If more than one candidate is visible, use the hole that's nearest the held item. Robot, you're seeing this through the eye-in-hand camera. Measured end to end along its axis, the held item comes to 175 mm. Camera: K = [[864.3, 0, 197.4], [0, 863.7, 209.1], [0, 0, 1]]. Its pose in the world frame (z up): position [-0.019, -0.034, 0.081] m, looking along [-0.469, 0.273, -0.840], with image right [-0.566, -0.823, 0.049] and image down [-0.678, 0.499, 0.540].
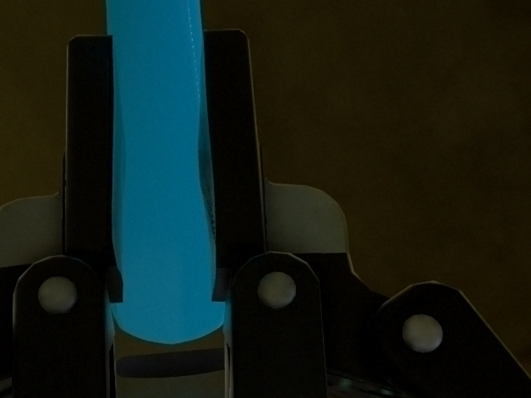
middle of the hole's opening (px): (177, 363)
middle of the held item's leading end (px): (172, 336)
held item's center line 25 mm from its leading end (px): (167, 258)
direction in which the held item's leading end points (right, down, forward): [0.02, 0.74, 0.68]
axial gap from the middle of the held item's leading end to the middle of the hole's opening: 8.7 mm
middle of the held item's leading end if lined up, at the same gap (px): (173, 335)
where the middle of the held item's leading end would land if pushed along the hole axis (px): (176, 365)
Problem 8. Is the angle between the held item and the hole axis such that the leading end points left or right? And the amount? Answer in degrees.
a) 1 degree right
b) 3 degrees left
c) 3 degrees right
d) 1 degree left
b
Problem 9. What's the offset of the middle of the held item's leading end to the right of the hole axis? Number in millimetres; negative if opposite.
-0.3
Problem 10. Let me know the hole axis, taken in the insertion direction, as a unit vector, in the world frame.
[-0.87, 0.49, 0.00]
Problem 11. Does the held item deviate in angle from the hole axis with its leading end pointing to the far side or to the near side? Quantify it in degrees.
far side, 10 degrees
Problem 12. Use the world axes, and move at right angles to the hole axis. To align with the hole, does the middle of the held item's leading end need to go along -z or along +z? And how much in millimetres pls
-z, 0.4 mm
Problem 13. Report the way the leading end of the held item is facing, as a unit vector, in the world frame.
[-0.83, 0.54, -0.17]
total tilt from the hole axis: 10 degrees
